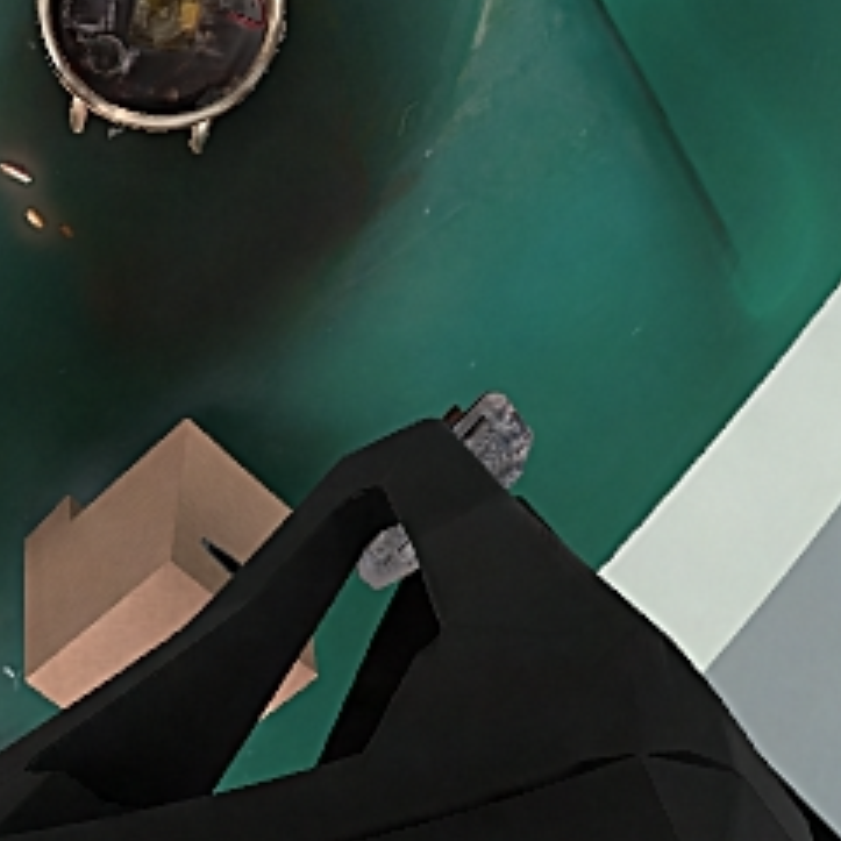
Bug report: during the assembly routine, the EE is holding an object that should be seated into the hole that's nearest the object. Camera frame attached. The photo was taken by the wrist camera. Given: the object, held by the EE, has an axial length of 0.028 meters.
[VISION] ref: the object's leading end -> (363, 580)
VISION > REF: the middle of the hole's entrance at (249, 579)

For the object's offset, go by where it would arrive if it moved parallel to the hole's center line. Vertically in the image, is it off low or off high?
Low

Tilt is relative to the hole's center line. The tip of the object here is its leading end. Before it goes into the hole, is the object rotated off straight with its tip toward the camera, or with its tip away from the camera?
It's rotated with its tip toward the camera.

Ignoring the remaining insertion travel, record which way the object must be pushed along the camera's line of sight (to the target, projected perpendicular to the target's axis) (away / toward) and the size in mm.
Away, 10.1 mm

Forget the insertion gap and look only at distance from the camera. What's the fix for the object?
Move it away from the camera.

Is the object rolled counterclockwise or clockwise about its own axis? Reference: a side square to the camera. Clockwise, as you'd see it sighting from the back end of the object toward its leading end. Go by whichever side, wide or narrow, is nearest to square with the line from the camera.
counterclockwise

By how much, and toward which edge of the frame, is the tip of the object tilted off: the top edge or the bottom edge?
7° toward the bottom edge

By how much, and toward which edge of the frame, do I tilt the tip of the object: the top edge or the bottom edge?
7° toward the top edge

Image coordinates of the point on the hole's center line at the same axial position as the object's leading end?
(333, 509)

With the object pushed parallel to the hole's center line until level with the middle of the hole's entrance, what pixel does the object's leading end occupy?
(271, 653)
